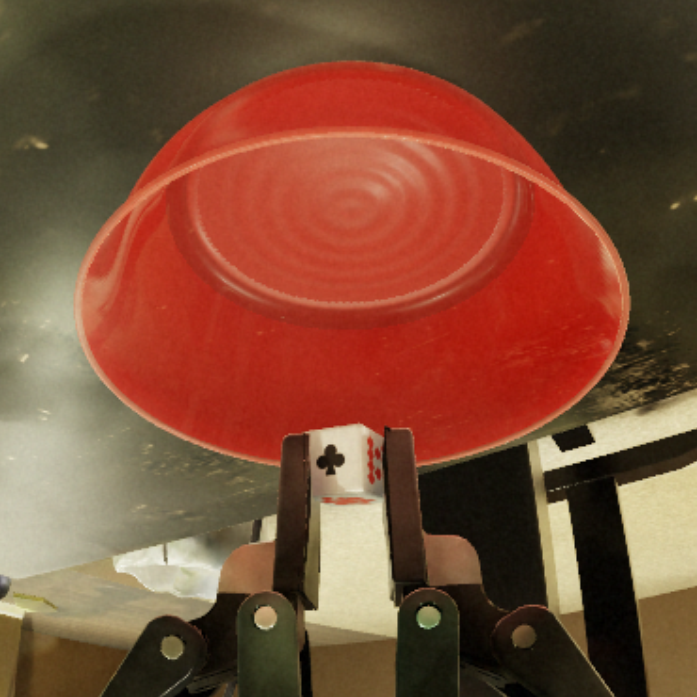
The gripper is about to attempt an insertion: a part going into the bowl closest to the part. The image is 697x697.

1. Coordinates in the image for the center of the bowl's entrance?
[352, 362]
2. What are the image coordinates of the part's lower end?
[346, 435]
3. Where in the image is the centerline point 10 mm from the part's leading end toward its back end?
[346, 476]
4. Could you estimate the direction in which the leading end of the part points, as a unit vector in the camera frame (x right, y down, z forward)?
[0.00, -0.96, 0.28]
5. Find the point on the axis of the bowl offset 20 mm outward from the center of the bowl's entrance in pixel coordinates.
[353, 446]
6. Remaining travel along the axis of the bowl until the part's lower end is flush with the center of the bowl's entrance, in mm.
7.4 mm
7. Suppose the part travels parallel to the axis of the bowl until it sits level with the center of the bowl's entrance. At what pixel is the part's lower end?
[346, 407]
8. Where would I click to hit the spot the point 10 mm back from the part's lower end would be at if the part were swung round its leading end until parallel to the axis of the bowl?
[346, 473]
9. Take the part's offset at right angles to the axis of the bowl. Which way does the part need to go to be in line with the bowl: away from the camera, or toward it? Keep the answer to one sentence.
It needs to go toward the camera.
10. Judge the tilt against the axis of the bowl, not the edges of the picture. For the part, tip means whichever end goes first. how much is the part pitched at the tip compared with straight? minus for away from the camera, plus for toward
+10°
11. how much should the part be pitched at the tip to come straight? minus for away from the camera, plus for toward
-10°
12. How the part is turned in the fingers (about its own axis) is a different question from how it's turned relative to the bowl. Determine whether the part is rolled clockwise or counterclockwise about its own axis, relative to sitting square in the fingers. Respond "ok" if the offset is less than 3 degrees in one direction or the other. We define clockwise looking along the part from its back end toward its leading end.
Counterclockwise
